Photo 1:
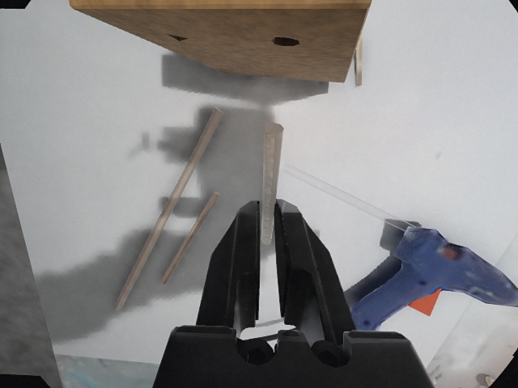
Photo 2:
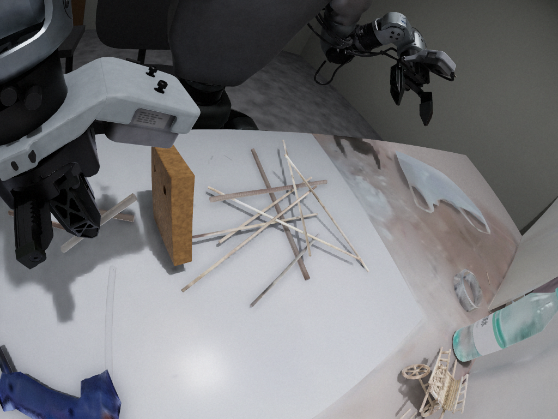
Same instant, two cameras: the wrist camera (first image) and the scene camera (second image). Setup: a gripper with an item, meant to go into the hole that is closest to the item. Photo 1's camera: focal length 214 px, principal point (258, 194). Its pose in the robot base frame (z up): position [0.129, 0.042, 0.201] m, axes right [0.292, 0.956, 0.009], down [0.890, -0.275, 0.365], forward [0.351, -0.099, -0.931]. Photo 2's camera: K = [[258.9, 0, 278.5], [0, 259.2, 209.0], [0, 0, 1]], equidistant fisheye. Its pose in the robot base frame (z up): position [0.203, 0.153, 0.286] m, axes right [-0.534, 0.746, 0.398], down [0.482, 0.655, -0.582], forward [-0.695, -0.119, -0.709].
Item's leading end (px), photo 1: (273, 127)
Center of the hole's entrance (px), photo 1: (285, 42)
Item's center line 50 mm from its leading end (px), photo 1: (267, 213)
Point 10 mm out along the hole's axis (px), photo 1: (280, 80)
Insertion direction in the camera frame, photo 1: [0.12, -0.93, -0.36]
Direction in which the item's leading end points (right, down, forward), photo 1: [0.01, -0.64, -0.77]
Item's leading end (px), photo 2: (135, 197)
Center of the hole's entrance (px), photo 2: (164, 190)
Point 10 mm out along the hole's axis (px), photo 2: (152, 192)
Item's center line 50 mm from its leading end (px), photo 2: (87, 230)
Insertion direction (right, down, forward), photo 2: [0.79, -0.18, 0.59]
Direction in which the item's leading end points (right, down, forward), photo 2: [0.83, -0.51, 0.21]
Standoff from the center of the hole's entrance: 24 mm
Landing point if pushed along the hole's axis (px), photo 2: (164, 191)
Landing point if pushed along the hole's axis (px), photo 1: (285, 43)

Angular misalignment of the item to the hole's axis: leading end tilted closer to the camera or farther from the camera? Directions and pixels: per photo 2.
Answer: Closer

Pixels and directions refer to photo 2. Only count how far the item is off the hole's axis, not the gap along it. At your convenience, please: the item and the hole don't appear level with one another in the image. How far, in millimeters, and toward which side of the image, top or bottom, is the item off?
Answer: Toward the bottom, 1 mm

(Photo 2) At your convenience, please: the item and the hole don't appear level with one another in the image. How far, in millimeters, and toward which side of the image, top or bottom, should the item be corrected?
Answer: Toward the top, 1 mm

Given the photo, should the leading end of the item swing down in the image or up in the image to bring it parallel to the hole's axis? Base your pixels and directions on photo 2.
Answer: Down
